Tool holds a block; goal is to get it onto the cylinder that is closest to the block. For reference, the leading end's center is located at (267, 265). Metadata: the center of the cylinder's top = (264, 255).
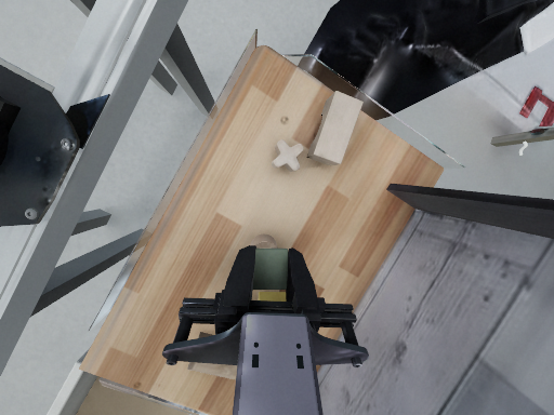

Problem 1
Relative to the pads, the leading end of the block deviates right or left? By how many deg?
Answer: 0°

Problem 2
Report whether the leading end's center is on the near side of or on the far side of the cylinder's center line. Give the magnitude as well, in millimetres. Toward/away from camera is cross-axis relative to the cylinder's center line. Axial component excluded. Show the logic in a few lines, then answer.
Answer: Leading end at (267, 265), cylinder at (264, 255)
Gap along the axis ≈ 31.7 mm
Pushed straight on, it lands at (265, 252)
Its miss has a component of 3.1 px to the near side
Scale that way ≈ 1.01 px/mm
Offset = 3.1 / 1.01 = 3.1 mm
Final answer: Near side, 3.1 mm

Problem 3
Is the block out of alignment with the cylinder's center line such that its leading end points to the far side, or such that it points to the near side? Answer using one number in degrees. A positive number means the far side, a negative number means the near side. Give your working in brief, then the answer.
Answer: Leading end at (267, 265)
20 mm back along its center line: (268, 268)
If it were straight, that would be at (269, 276)
The difference has a component of 7.4 px to the near side
At about 1.31 px/mm, that's 7.4 / 1.31 = 5.6 mm
Its tail end leans asin(5.6 / 20) = 16° that way, so its leading end points to the far side
Final answer: 16

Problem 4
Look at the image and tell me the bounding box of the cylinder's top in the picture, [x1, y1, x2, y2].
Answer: [250, 241, 279, 269]

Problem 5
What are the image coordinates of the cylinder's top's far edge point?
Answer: (267, 269)

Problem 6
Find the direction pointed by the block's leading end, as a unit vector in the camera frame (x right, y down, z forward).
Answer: [-0.09, 0.16, 0.98]

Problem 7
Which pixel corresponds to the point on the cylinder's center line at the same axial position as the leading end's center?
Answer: (266, 269)
